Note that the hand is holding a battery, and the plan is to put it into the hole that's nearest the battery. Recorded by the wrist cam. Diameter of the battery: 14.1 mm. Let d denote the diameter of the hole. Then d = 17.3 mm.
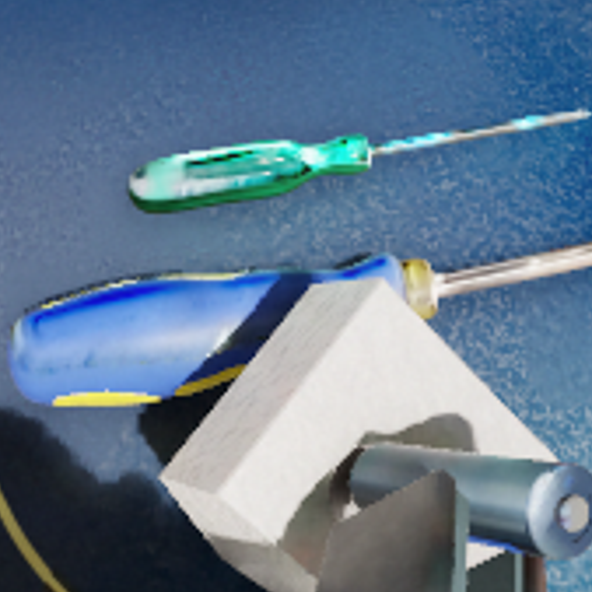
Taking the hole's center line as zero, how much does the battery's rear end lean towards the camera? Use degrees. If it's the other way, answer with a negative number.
0
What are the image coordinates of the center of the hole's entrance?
(371, 491)
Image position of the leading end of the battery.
(382, 481)
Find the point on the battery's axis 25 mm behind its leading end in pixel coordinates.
(467, 496)
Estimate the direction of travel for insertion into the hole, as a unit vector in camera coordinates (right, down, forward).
[-0.55, 0.16, 0.82]
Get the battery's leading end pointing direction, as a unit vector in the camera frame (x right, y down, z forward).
[-0.55, 0.16, 0.82]
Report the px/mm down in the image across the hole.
5.5
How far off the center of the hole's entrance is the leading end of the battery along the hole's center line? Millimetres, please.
2.8 mm
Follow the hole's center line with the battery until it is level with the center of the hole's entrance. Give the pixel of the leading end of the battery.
(373, 479)
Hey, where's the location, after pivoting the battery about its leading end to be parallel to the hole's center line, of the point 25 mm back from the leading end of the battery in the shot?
(466, 496)
